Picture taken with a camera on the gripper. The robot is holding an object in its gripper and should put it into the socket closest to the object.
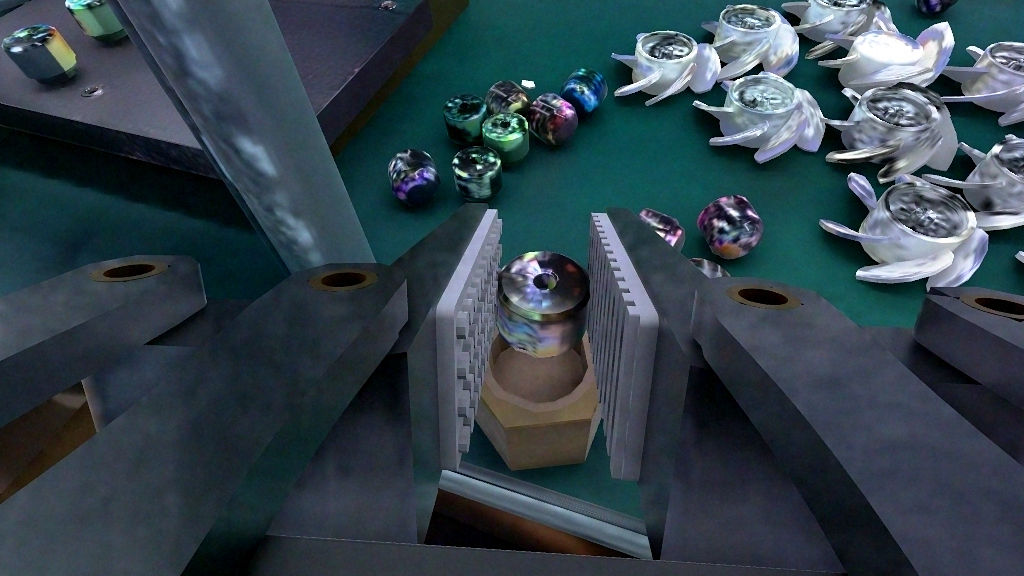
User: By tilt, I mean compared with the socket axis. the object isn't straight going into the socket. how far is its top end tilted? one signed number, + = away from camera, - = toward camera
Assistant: +6°
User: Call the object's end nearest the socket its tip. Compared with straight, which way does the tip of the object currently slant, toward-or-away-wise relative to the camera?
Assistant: Toward the camera
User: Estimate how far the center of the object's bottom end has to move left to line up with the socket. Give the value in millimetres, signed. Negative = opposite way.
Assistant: 0.5
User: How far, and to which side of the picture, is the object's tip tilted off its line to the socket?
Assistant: 4° to the left
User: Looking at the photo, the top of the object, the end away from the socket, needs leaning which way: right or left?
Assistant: left
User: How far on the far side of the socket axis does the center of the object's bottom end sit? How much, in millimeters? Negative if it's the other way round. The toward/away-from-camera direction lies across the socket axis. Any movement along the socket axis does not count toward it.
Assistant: -5.2
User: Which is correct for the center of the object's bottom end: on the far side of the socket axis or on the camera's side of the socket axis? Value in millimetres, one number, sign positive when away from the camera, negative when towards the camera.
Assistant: -5.2
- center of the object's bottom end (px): x=540, y=334
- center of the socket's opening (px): x=538, y=357
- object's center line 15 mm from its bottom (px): x=544, y=287
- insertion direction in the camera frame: [0.05, 0.59, 0.80]
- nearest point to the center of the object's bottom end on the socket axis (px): x=537, y=314
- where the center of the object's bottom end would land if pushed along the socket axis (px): x=540, y=375
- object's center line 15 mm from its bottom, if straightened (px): x=539, y=293
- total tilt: 7°
